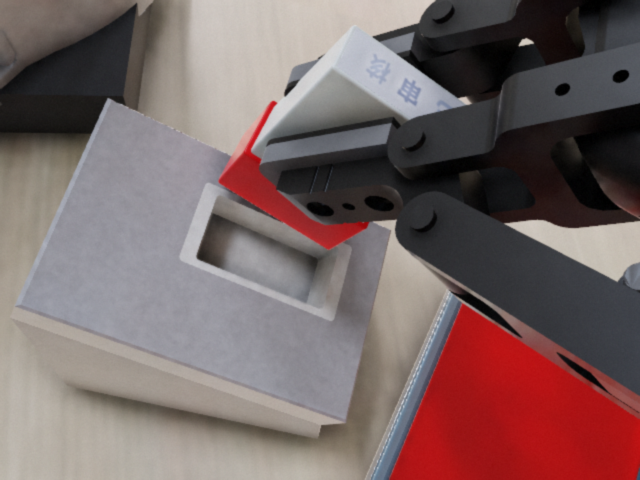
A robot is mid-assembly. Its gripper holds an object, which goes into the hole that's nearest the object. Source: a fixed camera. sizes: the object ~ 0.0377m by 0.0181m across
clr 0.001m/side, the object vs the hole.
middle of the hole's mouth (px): (270, 252)
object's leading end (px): (287, 192)
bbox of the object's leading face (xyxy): [216, 132, 351, 251]
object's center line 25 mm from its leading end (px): (324, 160)
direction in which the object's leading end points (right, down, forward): [-0.43, 0.27, 0.86]
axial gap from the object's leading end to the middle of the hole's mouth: 4.2 mm
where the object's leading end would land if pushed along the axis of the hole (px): (281, 196)
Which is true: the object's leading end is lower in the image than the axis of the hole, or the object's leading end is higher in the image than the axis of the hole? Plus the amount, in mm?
17.3 mm higher
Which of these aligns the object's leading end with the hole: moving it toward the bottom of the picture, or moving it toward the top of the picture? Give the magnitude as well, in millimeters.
17.3 mm down
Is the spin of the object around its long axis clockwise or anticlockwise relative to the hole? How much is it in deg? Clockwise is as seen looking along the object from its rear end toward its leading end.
9° clockwise
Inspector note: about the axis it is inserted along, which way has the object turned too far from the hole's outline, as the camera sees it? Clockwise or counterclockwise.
clockwise
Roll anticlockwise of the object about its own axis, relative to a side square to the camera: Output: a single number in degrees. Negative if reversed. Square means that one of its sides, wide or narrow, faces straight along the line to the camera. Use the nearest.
21
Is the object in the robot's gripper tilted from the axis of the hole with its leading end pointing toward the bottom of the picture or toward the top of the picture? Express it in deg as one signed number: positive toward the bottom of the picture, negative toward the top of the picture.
1
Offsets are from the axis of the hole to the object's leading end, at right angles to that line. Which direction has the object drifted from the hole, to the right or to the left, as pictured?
It has drifted to the right.
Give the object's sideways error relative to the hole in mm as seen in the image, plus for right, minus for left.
+2.9 mm
